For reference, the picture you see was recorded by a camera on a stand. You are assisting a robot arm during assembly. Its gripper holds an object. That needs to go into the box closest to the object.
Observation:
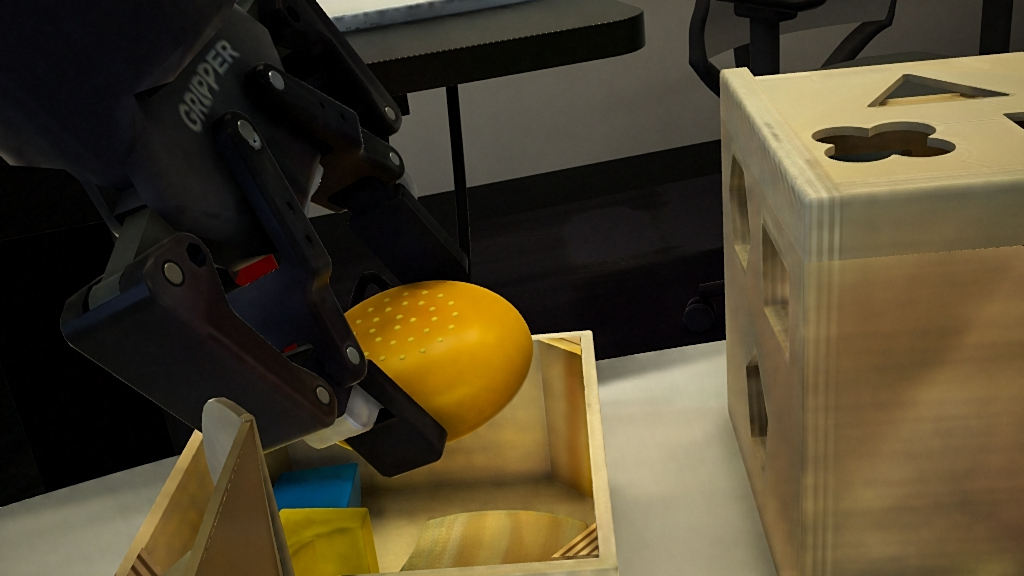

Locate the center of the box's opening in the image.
(387,442)
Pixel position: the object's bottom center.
(421,376)
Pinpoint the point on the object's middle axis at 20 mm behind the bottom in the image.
(404,325)
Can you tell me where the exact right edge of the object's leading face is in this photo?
(530,345)
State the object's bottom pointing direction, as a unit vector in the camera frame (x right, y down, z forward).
[0.20, 0.80, 0.57]
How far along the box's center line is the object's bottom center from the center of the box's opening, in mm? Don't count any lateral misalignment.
16 mm
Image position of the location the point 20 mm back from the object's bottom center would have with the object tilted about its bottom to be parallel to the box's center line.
(412,317)
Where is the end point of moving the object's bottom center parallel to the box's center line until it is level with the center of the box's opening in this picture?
(428,421)
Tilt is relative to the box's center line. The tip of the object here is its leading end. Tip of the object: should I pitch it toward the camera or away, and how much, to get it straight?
Toward, 10°
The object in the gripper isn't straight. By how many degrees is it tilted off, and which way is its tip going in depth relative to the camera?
10°, tip away from the camera
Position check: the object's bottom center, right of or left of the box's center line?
Right
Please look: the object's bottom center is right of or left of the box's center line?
Right
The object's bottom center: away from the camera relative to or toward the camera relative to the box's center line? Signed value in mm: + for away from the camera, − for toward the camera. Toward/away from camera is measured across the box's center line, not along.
8
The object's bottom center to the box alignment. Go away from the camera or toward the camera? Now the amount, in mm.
Toward, 8 mm
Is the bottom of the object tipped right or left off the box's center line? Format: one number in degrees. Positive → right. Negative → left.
8
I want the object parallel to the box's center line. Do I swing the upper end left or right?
Right
